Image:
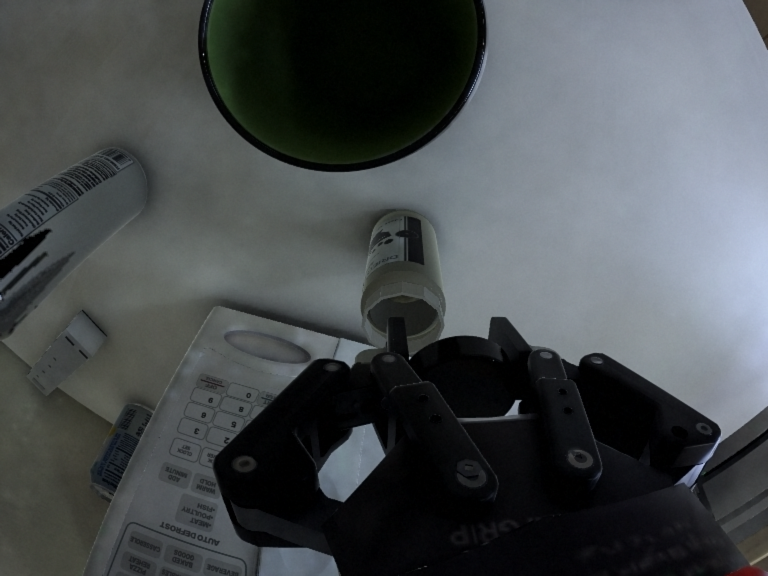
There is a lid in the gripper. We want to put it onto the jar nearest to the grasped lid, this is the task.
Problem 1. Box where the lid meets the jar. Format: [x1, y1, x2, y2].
[300, 170, 570, 440]
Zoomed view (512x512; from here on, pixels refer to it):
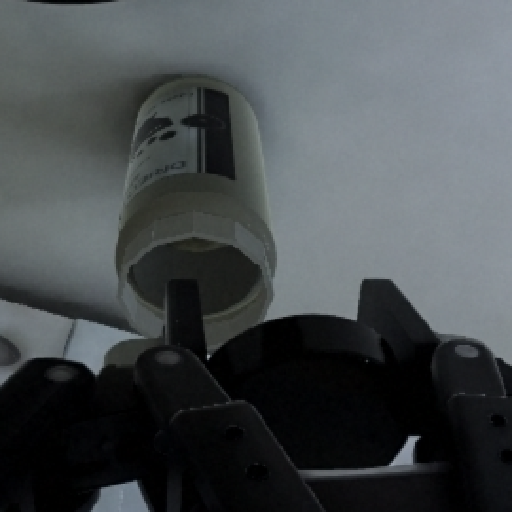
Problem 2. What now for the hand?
Swing the lid's back end 4 deg left and 4 deg farther from the camera, pivoting on its leading end. Move the lid 21.6 mm left and 0.6 mm farther from the camera. Then guide it straight on.
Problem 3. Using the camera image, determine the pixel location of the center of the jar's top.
(195, 296)
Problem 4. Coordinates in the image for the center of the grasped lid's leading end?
(296, 398)
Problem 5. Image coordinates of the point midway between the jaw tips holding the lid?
(276, 312)
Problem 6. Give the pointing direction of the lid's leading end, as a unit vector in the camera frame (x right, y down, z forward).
[-0.01, -0.50, 0.87]
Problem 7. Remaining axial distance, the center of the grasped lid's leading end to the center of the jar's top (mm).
35.5 mm
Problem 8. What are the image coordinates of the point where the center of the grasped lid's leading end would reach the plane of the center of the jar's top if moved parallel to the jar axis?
(283, 288)
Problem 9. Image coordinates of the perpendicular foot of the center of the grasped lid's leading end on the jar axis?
(193, 406)
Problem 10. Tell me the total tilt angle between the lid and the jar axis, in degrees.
6 deg
